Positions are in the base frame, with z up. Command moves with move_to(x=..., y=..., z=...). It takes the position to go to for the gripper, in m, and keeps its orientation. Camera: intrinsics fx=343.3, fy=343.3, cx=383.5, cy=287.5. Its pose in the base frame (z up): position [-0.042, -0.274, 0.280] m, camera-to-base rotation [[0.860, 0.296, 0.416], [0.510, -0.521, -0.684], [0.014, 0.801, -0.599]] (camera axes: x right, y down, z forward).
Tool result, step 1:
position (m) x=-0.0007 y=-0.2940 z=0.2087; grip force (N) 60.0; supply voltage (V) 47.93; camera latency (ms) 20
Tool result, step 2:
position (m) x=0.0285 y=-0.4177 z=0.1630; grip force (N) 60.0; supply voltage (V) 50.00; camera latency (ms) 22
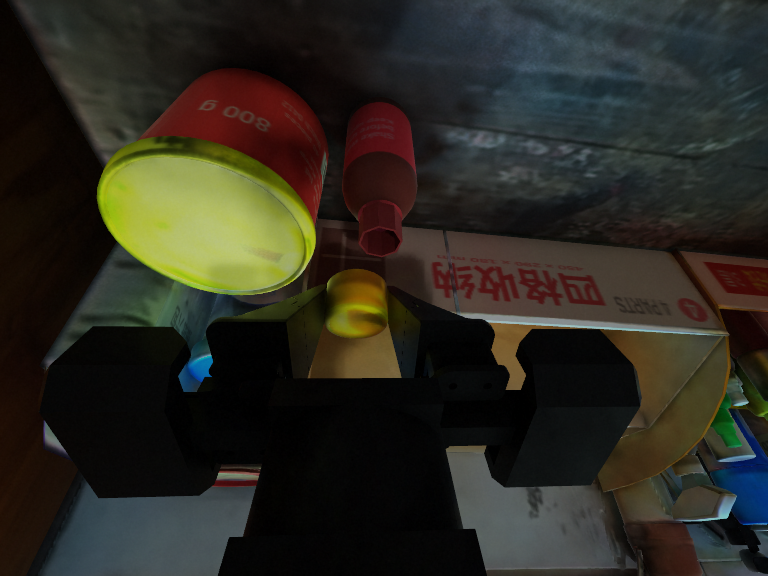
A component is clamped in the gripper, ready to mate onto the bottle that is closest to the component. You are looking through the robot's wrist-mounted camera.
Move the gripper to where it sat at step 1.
move_to(x=-0.0007, y=-0.2940, z=0.2087)
